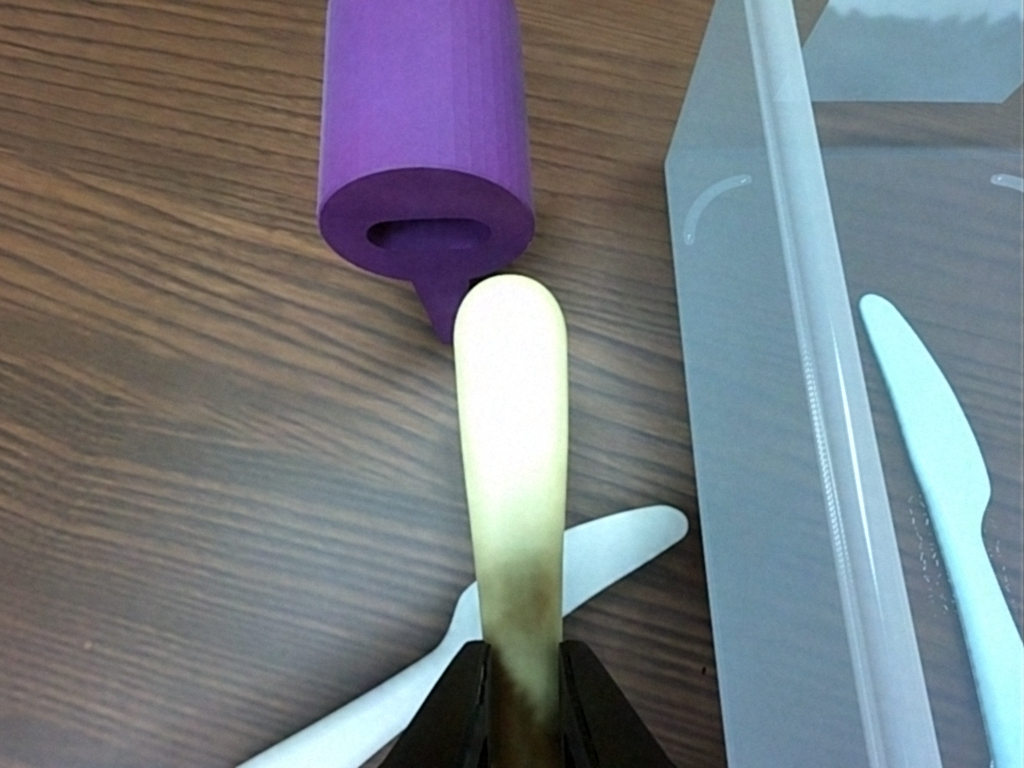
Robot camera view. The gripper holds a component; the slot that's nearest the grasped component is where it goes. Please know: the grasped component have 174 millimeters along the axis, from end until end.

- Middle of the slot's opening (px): x=429, y=235
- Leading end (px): x=507, y=277
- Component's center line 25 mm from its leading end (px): x=513, y=393
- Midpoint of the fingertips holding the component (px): x=523, y=674
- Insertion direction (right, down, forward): [-0.05, -0.96, 0.28]
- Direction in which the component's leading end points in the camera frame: [-0.05, -0.96, 0.29]
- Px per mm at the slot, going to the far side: 2.5
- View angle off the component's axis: 62 degrees
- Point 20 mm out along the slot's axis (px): x=430, y=321
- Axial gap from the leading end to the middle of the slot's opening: 12.0 mm
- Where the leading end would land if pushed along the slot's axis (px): x=504, y=226
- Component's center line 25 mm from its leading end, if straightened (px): x=514, y=393
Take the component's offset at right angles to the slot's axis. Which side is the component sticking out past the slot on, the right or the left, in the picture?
right
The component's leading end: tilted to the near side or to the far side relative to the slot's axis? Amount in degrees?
1 degree to the far side
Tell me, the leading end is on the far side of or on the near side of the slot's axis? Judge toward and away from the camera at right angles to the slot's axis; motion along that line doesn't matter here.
Near side
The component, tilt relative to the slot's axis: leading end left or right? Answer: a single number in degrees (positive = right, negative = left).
1
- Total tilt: 1 degree
